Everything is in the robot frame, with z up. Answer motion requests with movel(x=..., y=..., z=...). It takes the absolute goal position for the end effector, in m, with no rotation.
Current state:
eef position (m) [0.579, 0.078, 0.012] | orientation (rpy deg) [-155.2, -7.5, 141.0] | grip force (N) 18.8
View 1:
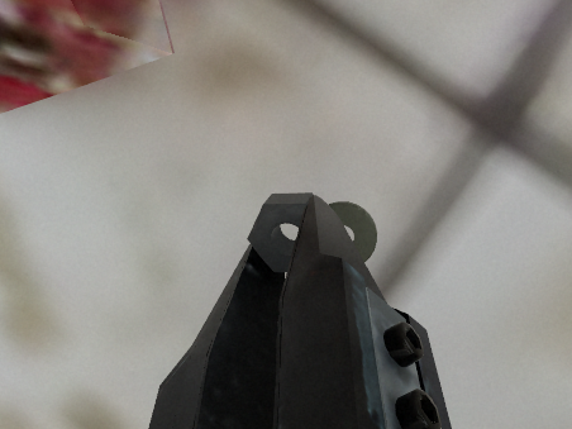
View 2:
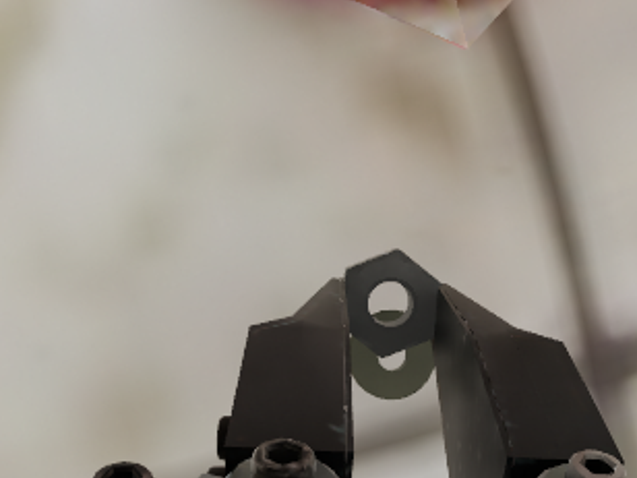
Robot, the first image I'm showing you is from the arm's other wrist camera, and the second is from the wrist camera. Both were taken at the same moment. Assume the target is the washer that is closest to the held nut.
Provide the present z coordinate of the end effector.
0.012 m
